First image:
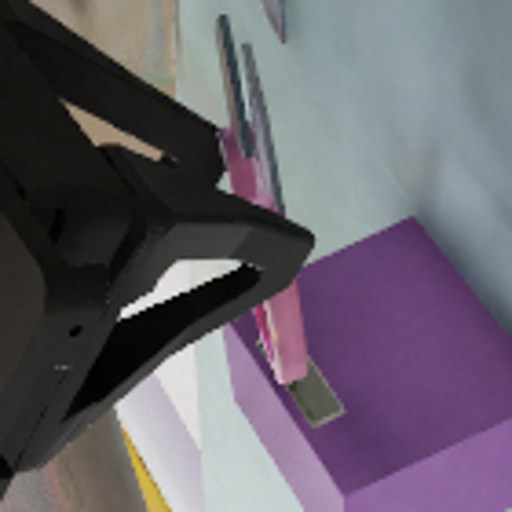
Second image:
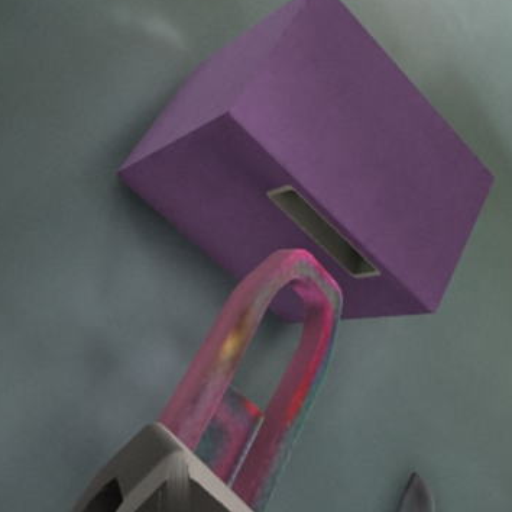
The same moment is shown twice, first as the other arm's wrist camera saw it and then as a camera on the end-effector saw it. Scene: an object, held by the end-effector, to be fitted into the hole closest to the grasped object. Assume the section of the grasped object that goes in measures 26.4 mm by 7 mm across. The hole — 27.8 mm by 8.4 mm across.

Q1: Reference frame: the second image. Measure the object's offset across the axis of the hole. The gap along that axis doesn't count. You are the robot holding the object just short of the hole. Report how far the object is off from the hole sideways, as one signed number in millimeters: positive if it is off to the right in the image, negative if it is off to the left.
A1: +2 mm

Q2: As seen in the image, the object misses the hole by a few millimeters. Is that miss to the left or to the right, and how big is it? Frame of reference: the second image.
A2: To the right, 2 mm

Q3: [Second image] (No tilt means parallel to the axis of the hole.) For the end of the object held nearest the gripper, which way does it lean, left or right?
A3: right

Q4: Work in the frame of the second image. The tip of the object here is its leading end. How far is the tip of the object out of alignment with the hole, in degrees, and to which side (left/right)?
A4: 2 degrees, left

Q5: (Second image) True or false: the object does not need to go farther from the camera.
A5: False

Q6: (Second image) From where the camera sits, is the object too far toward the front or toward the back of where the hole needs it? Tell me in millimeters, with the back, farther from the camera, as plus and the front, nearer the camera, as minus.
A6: -3 mm

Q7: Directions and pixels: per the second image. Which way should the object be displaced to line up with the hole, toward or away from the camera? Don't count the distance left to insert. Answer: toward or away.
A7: away

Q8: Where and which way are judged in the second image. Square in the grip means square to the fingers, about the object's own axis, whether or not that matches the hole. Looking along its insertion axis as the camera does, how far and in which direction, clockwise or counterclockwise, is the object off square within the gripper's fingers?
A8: It's 15° clockwise off square in the fingers.

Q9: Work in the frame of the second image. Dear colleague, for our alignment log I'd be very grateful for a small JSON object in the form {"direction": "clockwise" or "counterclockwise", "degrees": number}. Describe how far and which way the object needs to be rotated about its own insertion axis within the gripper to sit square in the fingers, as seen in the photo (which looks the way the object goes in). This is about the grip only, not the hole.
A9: {"direction": "counterclockwise", "degrees": 15}

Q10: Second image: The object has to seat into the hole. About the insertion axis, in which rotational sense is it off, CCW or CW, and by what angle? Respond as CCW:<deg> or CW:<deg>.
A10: CW:10

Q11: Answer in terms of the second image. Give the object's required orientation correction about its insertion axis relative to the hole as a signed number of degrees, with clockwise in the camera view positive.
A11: -10°

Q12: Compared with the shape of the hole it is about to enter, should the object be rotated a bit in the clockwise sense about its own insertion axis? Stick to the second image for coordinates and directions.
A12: No
